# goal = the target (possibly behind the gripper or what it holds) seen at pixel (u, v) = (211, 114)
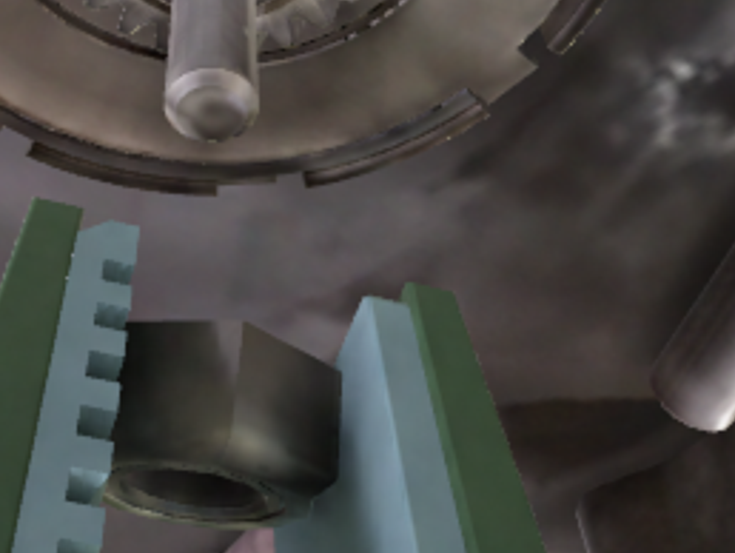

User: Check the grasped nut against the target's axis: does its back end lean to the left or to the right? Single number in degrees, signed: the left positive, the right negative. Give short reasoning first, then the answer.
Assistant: Leading end at (208, 371)
10 mm back along its center line: (189, 521)
If it were straight, that would be at (206, 503)
The difference has a component of 16.4 px to the left
At about 15.5 px/mm, that's 16.4 / 15.5 = 1.1 mm
Its back end leans asin(1.1 / 10) = 6° that way, so its leading end points to the right
Answer: 6

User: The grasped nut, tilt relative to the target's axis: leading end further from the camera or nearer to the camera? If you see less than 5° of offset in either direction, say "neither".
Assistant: Nearer

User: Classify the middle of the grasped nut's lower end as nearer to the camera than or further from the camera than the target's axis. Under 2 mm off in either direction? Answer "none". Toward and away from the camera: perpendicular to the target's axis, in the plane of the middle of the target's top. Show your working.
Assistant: Leading end at (208, 371), target at (211, 114)
Gap along the axis ≈ 29.2 mm
Pushed straight on, it lands at (213, 112)
Its miss has a component of 1.5 px nearer to the camera
Scale that way ≈ 8.21 px/mm
Offset = 1.5 / 8.21 = 0.2 mm
Answer: none
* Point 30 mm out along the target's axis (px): (205, 382)
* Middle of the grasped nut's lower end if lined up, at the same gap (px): (205, 372)
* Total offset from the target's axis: 0.3 mm
